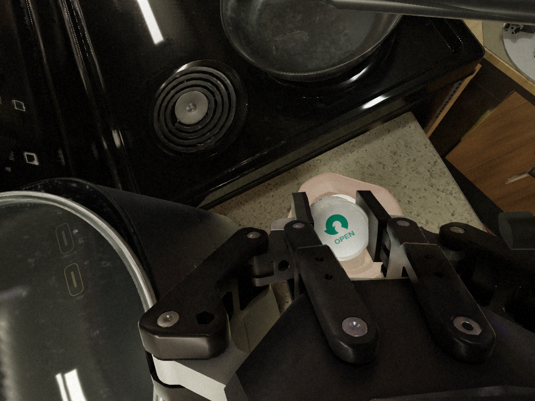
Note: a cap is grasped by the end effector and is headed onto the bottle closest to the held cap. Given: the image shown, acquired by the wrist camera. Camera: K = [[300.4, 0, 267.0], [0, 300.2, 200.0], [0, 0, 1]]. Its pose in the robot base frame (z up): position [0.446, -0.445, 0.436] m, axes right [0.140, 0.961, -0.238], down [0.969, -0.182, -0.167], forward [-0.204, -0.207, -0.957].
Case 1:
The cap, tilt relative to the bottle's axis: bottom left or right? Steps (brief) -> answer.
Bottom at (331, 224)
20 mm back along its center line: (338, 231)
If it were straight, that would be at (330, 220)
The difference has a component of 8.3 px right
At about 2.1 px/mm, that's 8.3 / 2.1 = 4.0 mm
Its tail end leans asin(4.0 / 20) = 12° that way, so its bottom points left
Final answer: left
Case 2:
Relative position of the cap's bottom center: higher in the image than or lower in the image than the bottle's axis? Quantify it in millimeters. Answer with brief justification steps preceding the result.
Bottom at (331, 224), bottle at (338, 216)
Gap along the axis ≈ 9.0 mm
Pushed straight on, it lands at (332, 225)
Its miss has a component of 9.1 px down in the image
Scale that way ≈ 1.72 px/mm
Offset = 9.1 / 1.72 = 5.3 mm
Final answer: lower, 5.3 mm
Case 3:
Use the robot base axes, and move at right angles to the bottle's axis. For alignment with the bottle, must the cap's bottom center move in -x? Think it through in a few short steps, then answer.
Move right ≈ 3.8 mm, along [0.14, 0.99, 0.00]
Move down in the image ≈ -5.3 mm, along [0.99, -0.14, 0.00]
x: 3.8 × 0.14 + -5.3 × 0.99 = -4.7 mm
Final answer: yes
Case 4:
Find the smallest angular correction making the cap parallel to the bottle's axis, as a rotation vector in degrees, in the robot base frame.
[9, -17, 0]
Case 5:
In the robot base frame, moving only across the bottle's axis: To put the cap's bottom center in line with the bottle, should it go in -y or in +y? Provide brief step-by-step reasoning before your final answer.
Move right ≈ 3.8 mm, along [0.14, 0.99, 0.00]
Move down in the image ≈ -5.3 mm, along [0.99, -0.14, 0.00]
y: 3.8 × 0.99 + -5.3 × -0.14 = 4.5 mm
Final answer: +y
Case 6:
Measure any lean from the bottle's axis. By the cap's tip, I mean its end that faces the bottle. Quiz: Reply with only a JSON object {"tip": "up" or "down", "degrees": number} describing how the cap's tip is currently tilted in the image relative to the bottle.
{"tip": "up", "degrees": 16}
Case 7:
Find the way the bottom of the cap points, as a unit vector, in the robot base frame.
[-0.30, -0.16, -0.94]
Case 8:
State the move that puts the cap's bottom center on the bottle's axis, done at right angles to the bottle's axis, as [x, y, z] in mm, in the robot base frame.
[-4.7, 4.6, 0.0]
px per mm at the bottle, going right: 1.8
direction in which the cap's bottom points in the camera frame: [0.03, -0.10, 0.99]
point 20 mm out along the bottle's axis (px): (337, 211)
